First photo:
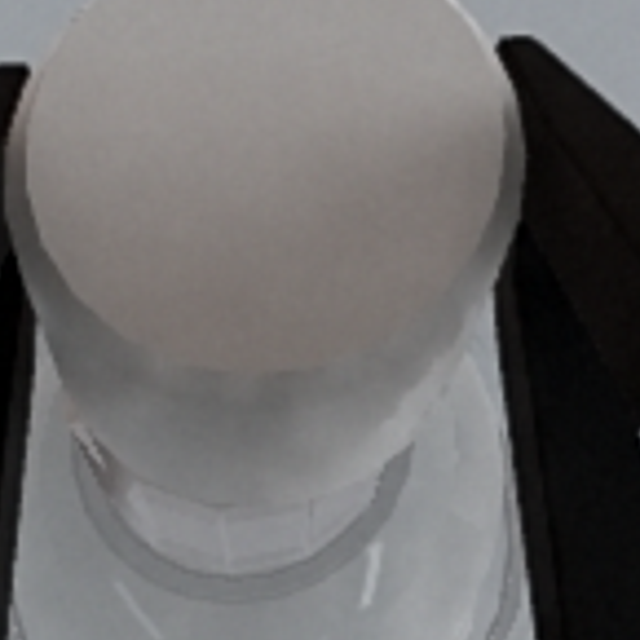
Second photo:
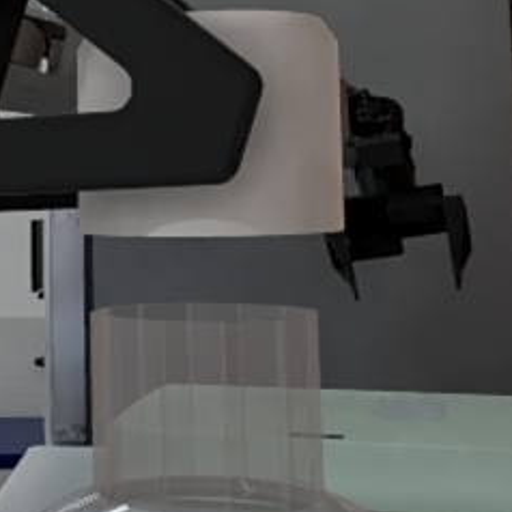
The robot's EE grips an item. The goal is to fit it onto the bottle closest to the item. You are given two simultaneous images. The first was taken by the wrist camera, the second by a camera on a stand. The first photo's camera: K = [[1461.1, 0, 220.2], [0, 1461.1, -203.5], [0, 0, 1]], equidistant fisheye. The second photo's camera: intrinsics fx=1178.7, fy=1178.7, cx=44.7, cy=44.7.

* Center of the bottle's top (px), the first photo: (233, 353)
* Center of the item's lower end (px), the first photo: (262, 290)
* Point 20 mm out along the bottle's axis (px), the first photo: (224, 276)
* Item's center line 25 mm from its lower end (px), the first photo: (264, 165)
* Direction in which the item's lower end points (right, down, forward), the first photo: [0.02, 0.64, 0.77]
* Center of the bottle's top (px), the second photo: (203, 311)
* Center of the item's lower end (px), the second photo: (208, 230)
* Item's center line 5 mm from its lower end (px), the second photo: (207, 194)
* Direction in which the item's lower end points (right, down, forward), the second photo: [0.02, 0.99, -0.12]
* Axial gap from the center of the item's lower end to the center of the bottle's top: 12 mm
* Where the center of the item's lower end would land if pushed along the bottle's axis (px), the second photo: (210, 313)
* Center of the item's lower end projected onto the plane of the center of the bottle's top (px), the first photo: (264, 333)
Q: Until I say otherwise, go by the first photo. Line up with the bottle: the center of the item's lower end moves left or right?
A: Left
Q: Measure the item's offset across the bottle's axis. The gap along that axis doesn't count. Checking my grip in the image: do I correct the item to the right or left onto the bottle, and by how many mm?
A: Left, 3 mm
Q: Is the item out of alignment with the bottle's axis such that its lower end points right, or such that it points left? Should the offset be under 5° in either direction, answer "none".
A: none
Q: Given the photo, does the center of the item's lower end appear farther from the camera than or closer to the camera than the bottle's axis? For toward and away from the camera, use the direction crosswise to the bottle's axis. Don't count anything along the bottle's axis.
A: Farther
